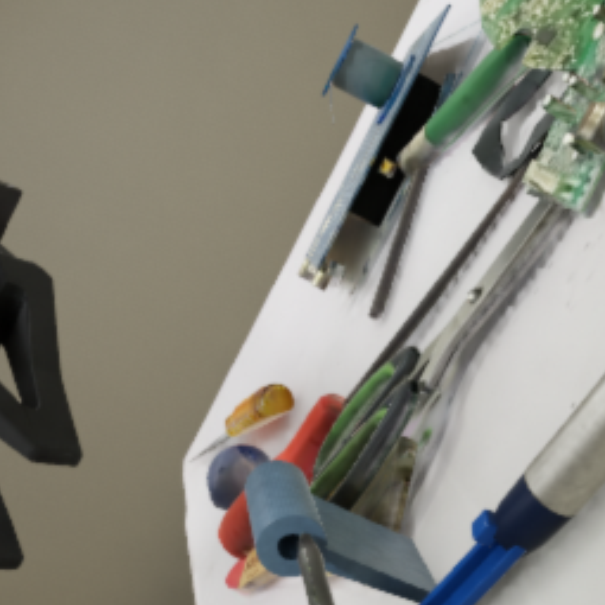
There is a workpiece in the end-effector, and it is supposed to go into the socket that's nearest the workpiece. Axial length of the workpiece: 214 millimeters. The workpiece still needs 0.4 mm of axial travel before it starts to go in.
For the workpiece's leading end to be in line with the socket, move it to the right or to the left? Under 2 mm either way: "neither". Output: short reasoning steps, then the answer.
Leading end at (304, 537), socket at (292, 546)
Gap along the axis ≈ 0.4 mm
Pushed straight in, it lands at (304, 537)
Its miss has a component of 14.8 px to the right
Scale that way ≈ 3.67 px/mm
Offset = 14.8 / 3.67 = 4.0 mm
Answer: Left
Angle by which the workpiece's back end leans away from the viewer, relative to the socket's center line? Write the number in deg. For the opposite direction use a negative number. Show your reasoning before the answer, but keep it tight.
Leading end at (304, 537)
30 mm back along its center line: (320, 591)
If it were straight, that would be at (321, 592)
The difference has a component of 1.5 px toward the viewer
At about 3.43 px/mm, that's 1.5 / 3.43 = 0.4 mm
Its back end leans asin(0.4 / 30) = 1° that way, so its leading end points away from the viewer
Answer: -1
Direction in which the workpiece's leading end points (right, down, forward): [-0.11, -0.12, 0.99]
